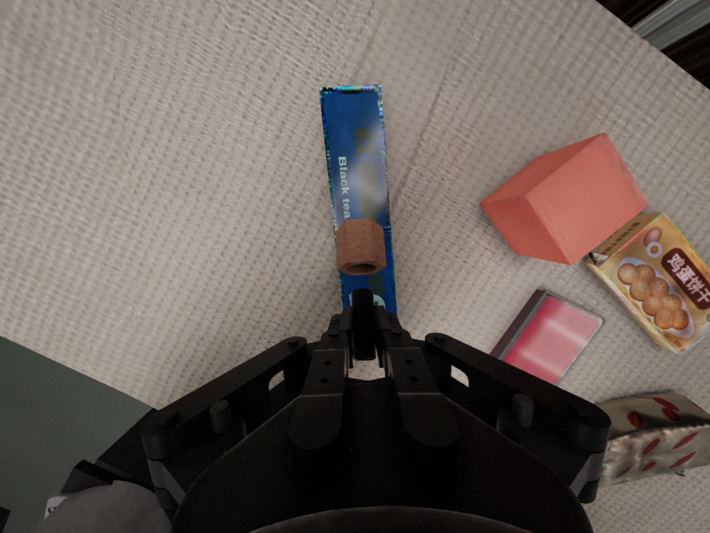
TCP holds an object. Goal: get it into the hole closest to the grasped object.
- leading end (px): (362, 292)
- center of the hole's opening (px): (361, 268)
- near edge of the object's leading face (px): (361, 288)
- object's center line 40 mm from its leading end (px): (364, 352)
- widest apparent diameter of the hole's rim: 29 px
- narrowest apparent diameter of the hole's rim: 9 px
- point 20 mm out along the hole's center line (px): (363, 297)
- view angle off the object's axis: 69°
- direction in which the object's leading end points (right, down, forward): [-0.02, -0.88, 0.47]
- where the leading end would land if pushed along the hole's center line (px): (361, 273)
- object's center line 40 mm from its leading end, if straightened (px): (365, 353)
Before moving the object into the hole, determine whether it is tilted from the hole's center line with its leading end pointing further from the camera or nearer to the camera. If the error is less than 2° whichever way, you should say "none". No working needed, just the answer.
further
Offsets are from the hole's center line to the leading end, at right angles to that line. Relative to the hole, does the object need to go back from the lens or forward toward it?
Forward toward the lens, 10.9 mm.
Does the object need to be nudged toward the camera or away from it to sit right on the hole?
Toward it
